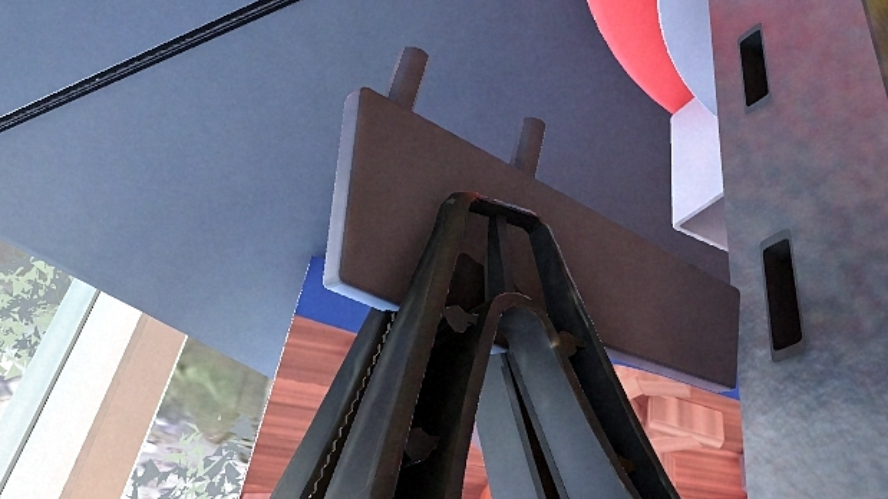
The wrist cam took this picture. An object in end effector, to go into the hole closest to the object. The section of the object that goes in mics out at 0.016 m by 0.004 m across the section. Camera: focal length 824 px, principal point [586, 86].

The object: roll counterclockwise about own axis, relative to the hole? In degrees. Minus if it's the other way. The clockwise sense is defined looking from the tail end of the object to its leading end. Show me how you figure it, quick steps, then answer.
Across its leading end, its midline runs from [728, 393] to [732, 291]
Matched to the hole, that would run from [734, 392] to [726, 293]
So it's rolled about 9° clockwise
Answer: -9

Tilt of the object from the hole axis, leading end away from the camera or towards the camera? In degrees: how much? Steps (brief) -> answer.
If it were straight, the object would be seen about 47° from end-on
It's seen about 44° from end-on
Its tail end leans 47 - 44 = 3° towards the camera, so its leading end points away from the camera
Answer: 3 deg away

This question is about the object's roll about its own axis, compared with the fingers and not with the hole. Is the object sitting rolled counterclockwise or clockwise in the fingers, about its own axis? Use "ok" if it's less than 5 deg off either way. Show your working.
Across its leading end, its midline runs from [728, 393] to [732, 291]
Square in the fingers, that would run from [735, 392] to [725, 293]
So it's rolled about 10° clockwise
Answer: clockwise

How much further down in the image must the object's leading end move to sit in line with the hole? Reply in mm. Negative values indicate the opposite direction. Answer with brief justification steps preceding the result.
Leading end at [730, 340], hole at [781, 292]
Gap along the axis ≈ 6.0 mm
Pushed straight in, it lands at [757, 353]
Its miss has a component of 65.0 px down in the image
Scale that way ≈ 6.64 px/mm
Offset = 65.0 / 6.64 = 9.8 mm
Answer: -9.8

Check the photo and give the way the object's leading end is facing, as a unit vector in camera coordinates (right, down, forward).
[0.74, 0.46, 0.49]
